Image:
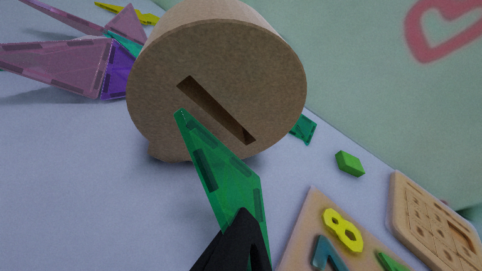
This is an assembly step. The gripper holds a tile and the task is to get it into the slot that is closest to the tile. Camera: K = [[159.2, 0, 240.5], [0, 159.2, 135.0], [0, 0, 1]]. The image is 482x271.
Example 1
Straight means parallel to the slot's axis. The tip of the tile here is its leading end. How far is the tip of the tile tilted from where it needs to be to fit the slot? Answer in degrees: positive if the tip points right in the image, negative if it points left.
+8°
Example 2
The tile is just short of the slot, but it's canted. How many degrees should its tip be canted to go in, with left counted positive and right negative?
+8°
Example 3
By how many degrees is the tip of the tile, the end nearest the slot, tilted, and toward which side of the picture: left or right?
8° to the right
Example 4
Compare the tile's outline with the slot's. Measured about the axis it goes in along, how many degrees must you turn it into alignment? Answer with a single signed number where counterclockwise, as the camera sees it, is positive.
-2 degrees
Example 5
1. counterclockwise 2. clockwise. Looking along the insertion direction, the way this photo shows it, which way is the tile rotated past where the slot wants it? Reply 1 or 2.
1
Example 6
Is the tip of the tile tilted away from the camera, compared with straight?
Yes
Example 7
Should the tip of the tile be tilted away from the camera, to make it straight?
No
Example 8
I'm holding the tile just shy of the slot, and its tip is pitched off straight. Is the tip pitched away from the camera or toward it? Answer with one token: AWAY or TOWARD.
AWAY
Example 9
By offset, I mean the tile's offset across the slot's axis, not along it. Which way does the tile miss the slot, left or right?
left
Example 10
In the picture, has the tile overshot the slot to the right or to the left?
It has overshot to the left.
